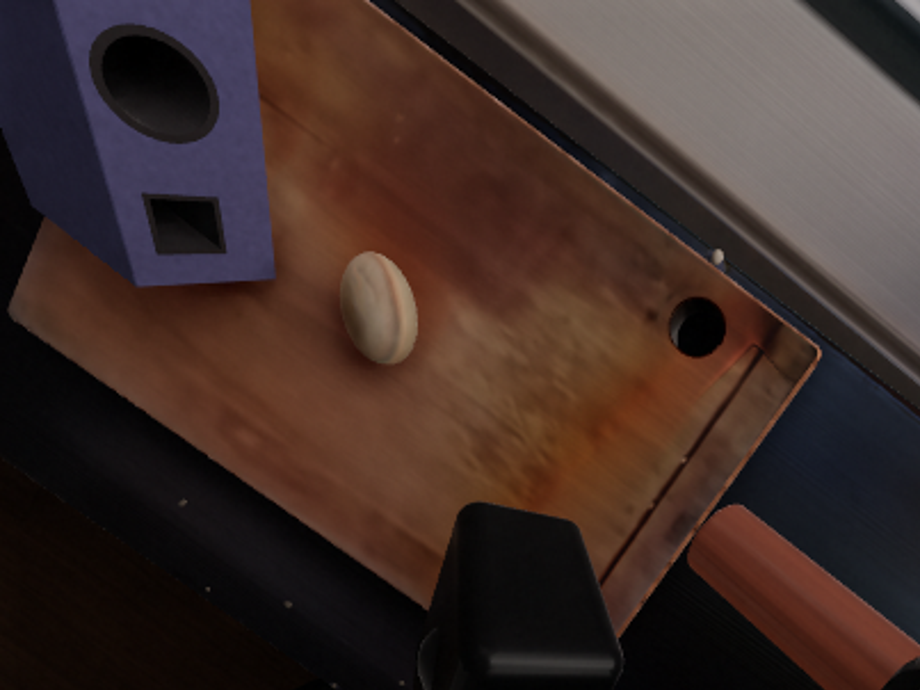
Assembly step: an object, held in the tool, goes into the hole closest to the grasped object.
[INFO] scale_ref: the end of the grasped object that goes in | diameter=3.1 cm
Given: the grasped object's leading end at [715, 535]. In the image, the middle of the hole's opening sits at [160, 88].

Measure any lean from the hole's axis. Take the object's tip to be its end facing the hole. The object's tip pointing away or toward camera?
away

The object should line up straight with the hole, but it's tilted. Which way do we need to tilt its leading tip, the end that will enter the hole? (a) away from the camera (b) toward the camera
b

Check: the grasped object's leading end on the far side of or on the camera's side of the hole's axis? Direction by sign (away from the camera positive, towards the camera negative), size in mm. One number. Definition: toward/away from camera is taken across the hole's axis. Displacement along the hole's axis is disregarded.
-18.6

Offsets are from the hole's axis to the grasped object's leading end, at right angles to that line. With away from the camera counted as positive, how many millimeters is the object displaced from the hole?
-18.6 mm
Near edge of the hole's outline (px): [107, 46]
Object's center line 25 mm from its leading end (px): [762, 575]
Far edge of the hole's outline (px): [204, 123]
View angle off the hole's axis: 35.6°

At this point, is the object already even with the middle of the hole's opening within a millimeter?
No
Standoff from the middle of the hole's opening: 280.9 mm
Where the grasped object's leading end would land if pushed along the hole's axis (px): [99, 38]
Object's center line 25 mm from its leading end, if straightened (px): [765, 575]
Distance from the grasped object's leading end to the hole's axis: 18.6 mm
